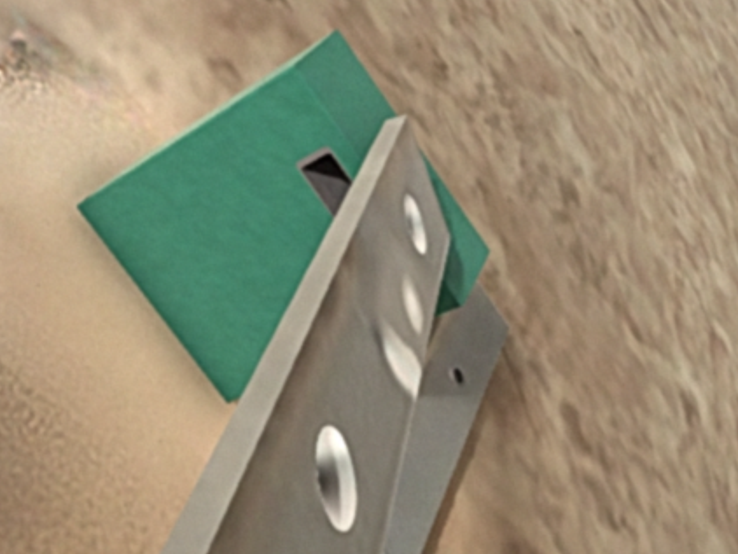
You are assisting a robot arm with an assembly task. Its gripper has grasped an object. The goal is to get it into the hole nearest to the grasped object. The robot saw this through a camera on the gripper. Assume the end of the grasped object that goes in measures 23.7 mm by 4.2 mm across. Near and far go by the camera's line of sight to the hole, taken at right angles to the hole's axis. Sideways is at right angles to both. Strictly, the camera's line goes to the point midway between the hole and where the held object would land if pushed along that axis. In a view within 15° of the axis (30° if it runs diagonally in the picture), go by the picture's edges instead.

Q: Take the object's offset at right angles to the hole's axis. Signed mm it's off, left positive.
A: -5 mm
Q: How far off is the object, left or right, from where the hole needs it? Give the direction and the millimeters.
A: 5 mm right
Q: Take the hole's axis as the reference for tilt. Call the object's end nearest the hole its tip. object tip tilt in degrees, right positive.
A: -5
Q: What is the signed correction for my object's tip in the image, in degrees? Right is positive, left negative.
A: 5°
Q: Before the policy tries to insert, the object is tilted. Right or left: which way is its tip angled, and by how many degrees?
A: Left, 5 degrees
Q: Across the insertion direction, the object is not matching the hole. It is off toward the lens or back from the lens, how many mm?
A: Toward the lens, 17 mm.
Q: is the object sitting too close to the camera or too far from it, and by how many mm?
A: too close to the camera, 17 mm
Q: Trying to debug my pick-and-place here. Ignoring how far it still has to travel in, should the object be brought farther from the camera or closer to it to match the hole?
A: Farther
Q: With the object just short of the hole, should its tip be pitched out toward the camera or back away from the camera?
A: Out toward the camera
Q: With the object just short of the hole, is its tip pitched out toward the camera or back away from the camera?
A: Back away from the camera
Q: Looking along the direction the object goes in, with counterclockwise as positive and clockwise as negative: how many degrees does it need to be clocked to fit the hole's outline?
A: 15°
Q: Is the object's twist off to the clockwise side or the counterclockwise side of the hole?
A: clockwise
